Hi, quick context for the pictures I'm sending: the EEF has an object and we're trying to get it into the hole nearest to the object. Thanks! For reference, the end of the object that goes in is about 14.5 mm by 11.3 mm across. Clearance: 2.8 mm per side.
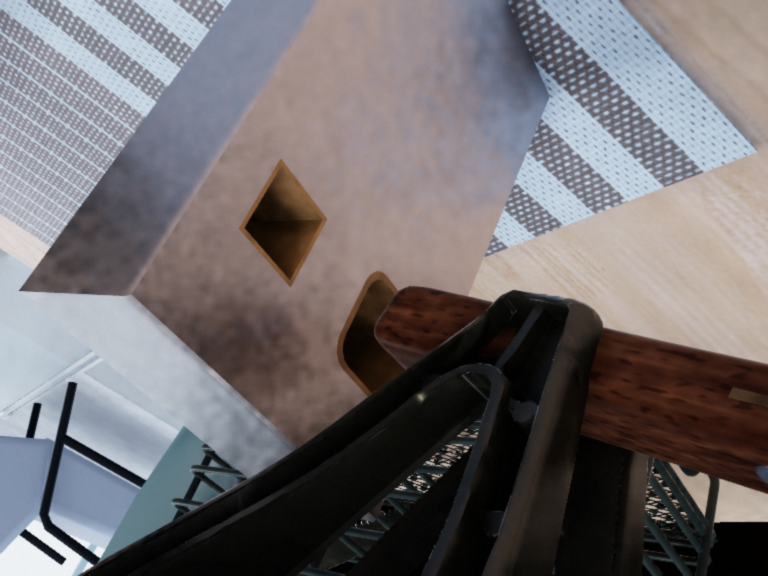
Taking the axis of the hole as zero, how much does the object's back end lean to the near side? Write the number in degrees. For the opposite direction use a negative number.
15

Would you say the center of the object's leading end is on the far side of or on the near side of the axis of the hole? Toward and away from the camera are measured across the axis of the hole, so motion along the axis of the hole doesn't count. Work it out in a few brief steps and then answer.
Leading end at [408, 331], hole at [385, 345]
Gap along the axis ≈ 10.1 mm
Pushed straight in, it lands at [357, 328]
Its miss has a component of 28.8 px to the near side
Scale that way ≈ 3.57 px/mm
Offset = 28.8 / 3.57 = 8.1 mm
So: Near side

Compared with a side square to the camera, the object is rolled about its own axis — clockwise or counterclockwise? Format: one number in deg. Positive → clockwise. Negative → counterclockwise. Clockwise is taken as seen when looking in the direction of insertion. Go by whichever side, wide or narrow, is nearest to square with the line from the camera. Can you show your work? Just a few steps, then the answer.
Across its leading end, its midline runs from [390, 358] to [425, 306]
Square to the camera, that would run from [399, 363] to [416, 300]
So it's rolled about 24° clockwise
So: 24

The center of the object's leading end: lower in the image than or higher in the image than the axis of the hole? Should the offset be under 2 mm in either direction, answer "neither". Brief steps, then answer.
Leading end at [408, 331], hole at [385, 345]
Gap along the axis ≈ 10.1 mm
Pushed straight in, it lands at [357, 328]
Its miss has a component of 14.8 px toward the top of the picture
Scale that way ≈ 5.94 px/mm
Offset = 14.8 / 5.94 = 2.5 mm
So: Higher
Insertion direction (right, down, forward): [-0.80, -0.02, 0.59]
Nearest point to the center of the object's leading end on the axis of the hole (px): [434, 349]
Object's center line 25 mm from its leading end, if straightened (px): [554, 341]
